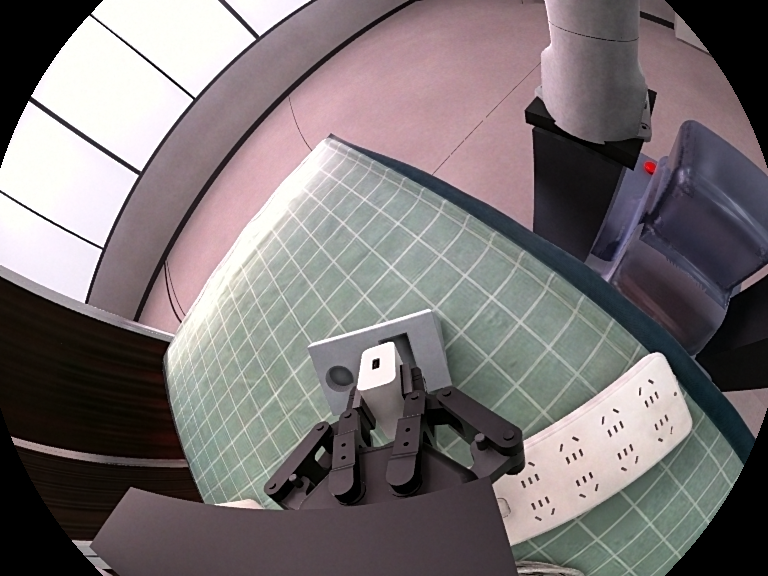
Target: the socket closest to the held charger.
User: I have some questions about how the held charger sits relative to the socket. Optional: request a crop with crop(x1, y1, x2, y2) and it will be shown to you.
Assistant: crop(300, 270, 450, 420)
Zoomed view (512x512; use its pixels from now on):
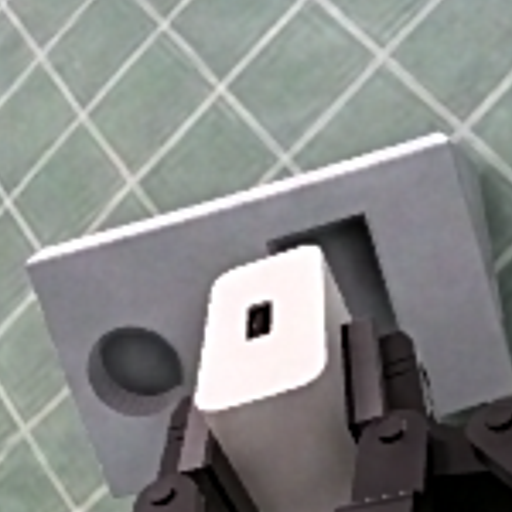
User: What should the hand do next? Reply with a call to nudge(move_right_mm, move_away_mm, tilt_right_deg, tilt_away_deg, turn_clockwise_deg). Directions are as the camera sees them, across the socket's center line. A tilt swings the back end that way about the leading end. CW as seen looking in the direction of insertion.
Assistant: nudge(8.8, 1.2, -1, -17, 4)
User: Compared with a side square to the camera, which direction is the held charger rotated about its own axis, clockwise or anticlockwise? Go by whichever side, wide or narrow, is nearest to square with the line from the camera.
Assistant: Anticlockwise
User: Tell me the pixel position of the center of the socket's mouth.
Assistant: [342, 316]
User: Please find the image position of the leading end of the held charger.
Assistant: [306, 342]
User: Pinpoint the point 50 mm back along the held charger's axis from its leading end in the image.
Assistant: [308, 490]
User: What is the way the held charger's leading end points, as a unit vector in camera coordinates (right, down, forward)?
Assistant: [0.01, -0.31, 0.95]
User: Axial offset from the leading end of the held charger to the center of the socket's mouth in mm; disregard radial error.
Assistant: Can't tell exactly at this size: probably 18 to 43 mm. A closer look would help.
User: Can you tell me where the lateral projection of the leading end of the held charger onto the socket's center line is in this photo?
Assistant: [344, 346]
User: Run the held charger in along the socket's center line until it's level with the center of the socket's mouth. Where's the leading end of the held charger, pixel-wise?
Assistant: [308, 312]
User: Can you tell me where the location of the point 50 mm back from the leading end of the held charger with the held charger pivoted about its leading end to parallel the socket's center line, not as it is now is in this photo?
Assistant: [302, 427]
